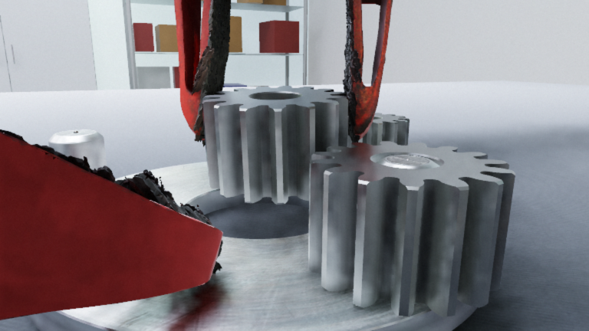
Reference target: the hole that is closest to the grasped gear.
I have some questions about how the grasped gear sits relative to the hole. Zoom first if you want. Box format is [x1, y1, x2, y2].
[90, 21, 400, 331]
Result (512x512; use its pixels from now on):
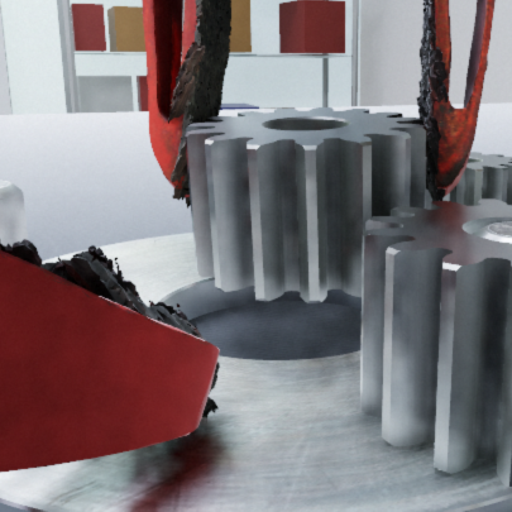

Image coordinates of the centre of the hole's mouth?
(285, 306)

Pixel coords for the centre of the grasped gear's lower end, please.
(310, 258)

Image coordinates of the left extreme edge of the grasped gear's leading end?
(195, 262)

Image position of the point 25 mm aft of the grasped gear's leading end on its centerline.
(306, 125)

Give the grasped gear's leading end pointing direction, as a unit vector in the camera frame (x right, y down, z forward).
[0.02, 0.95, 0.31]

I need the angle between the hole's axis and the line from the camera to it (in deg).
70.4°

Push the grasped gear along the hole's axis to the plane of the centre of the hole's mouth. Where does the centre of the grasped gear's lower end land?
(310, 314)

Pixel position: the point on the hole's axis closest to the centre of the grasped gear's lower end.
(285, 252)

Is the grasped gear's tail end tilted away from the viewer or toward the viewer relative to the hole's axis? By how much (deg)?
Toward, 4.1°

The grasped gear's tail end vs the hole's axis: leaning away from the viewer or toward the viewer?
Toward

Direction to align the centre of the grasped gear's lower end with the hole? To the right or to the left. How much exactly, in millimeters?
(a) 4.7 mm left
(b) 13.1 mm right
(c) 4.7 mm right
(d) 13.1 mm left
a

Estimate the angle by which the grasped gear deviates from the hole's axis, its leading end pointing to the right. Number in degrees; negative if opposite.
+1.4

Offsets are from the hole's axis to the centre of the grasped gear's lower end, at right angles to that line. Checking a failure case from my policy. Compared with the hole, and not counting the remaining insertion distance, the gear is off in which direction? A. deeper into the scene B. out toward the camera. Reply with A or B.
B

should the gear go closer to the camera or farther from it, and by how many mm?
farther from the camera, 4.7 mm
